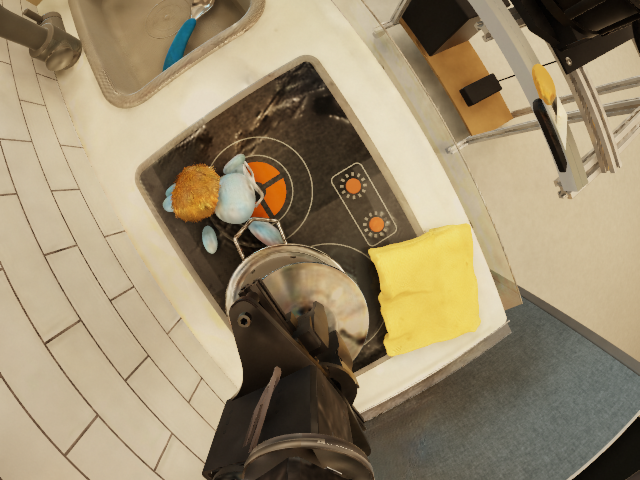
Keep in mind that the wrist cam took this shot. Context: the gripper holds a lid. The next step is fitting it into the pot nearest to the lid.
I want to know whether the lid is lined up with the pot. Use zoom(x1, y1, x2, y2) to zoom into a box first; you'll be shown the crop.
zoom(170, 160, 430, 420)
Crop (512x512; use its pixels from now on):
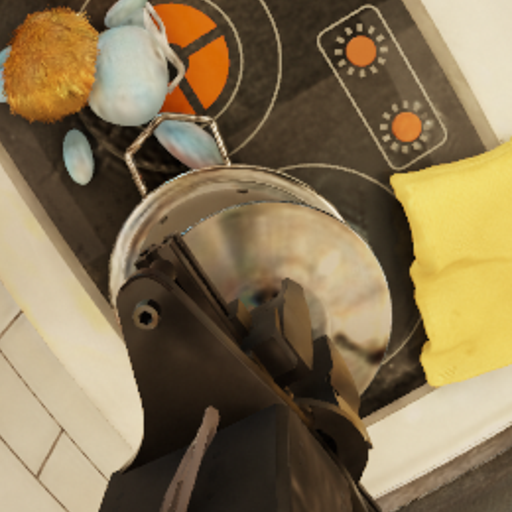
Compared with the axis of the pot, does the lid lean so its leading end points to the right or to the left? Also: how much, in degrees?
10 degrees left
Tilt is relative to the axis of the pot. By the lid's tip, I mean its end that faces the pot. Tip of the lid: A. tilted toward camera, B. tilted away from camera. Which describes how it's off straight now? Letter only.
B
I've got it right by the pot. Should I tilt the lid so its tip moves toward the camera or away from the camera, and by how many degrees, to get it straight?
Tip toward the camera, 7°
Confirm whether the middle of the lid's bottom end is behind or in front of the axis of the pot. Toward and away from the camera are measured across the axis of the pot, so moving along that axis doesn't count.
In front
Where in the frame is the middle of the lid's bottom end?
[269, 329]
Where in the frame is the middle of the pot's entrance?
[236, 294]
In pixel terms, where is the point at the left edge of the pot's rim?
[124, 284]
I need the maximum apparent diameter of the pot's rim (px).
223
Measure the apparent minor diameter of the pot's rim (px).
204
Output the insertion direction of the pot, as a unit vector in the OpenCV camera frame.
[-0.04, -0.17, 0.99]
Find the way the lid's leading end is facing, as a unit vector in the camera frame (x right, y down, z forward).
[-0.23, -0.06, 0.97]
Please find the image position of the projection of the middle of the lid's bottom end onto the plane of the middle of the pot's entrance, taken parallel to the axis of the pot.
[269, 277]
